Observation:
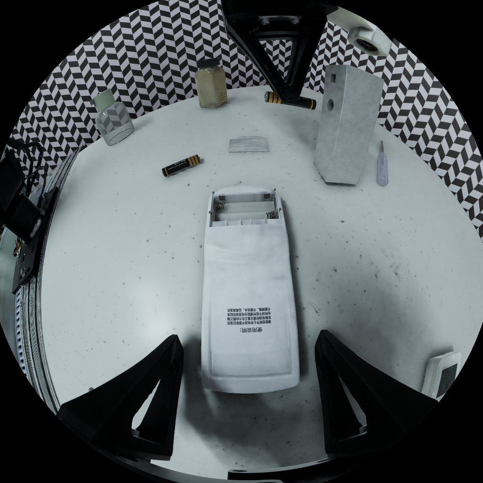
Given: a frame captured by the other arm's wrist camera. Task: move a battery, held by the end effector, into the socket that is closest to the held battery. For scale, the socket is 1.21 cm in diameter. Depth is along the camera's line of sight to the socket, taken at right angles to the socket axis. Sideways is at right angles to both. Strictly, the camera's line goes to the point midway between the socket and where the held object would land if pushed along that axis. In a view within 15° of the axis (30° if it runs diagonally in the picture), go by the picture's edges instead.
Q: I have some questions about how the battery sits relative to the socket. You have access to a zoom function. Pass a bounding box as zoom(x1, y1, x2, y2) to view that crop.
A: zoom(250, 70, 350, 170)
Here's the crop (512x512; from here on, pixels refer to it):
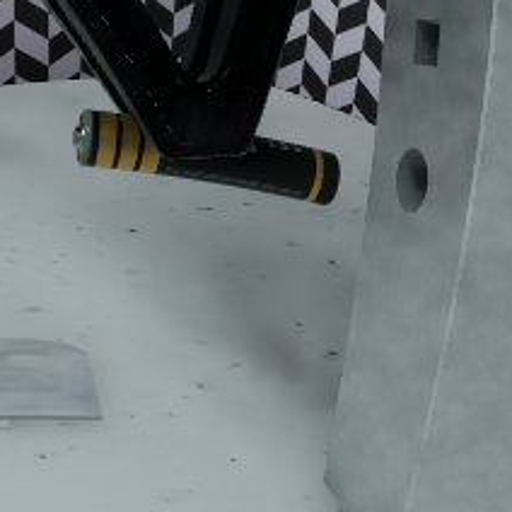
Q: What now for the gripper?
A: Tilt the battery's rear end 5 degrees down in the image, pivoting on its leading end. Move the battery 2.6 mm up in the image and 1.2 mm toward the camera. Then guide it straight in.
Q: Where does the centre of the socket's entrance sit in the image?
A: (411, 180)
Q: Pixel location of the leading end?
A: (333, 180)
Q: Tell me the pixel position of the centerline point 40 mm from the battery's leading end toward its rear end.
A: (96, 139)
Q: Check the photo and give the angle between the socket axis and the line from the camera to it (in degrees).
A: 63 degrees
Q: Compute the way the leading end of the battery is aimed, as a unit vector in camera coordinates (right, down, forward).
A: [1.00, 0.02, 0.03]
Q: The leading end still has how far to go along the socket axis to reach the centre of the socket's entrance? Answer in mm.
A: 14.1 mm
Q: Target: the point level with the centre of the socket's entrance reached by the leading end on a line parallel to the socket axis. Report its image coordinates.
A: (407, 193)
